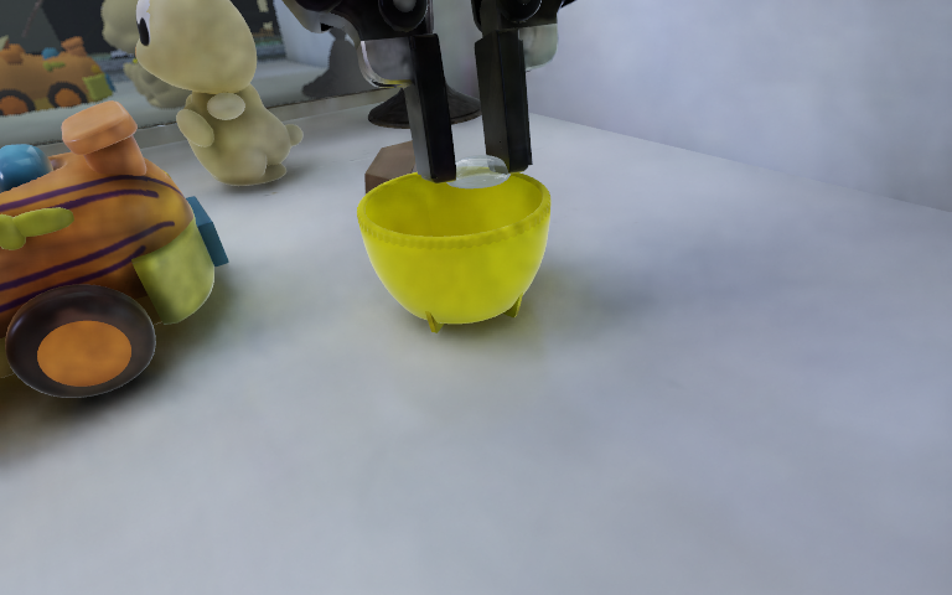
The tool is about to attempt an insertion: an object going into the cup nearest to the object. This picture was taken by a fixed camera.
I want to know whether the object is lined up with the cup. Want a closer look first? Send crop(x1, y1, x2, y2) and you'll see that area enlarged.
crop(240, 0, 690, 450)
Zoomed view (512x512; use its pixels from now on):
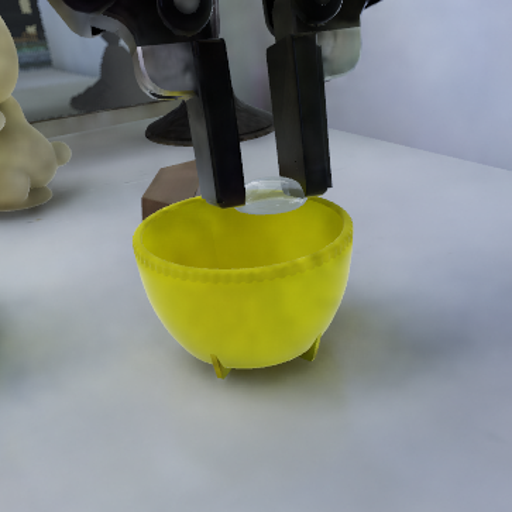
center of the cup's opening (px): (242, 223)
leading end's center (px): (270, 207)
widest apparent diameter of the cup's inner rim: 203 px
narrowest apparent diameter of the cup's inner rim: 76 px
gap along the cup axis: 3.6 mm
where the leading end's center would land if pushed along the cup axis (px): (271, 219)

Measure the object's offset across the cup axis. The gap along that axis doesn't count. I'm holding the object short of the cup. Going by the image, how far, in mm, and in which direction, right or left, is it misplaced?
7.7 mm, right

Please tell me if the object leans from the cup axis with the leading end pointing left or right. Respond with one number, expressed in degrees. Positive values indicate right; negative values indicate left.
1.3

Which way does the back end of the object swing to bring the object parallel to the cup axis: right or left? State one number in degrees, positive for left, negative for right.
-1.3

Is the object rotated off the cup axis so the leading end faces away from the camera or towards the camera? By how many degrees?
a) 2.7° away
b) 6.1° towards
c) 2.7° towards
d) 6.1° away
b

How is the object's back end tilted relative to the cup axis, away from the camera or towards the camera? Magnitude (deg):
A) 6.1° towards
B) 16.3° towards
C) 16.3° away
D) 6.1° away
D
